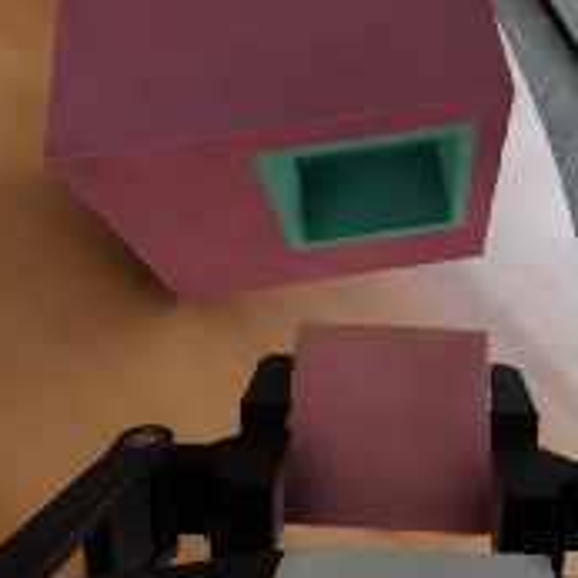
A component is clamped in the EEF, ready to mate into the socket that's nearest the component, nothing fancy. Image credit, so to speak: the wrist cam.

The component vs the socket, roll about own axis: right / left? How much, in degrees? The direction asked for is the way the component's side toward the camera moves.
4° right
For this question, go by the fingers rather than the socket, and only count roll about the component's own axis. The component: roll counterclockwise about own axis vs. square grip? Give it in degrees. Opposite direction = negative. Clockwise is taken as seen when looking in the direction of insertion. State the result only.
0
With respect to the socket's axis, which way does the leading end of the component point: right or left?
Right
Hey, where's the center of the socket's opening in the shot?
(372, 195)
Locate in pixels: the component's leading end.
(391, 352)
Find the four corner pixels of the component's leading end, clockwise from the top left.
(297, 319), (489, 329), (464, 378), (313, 371)
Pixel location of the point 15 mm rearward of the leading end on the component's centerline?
(387, 438)
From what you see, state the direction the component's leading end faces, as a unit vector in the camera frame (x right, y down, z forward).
[0.04, -0.91, 0.42]
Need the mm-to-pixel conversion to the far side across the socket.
2.6
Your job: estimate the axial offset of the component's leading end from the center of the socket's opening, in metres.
0.0308
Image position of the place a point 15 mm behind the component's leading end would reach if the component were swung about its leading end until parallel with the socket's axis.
(403, 437)
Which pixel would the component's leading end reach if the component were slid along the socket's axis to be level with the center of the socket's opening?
(369, 203)
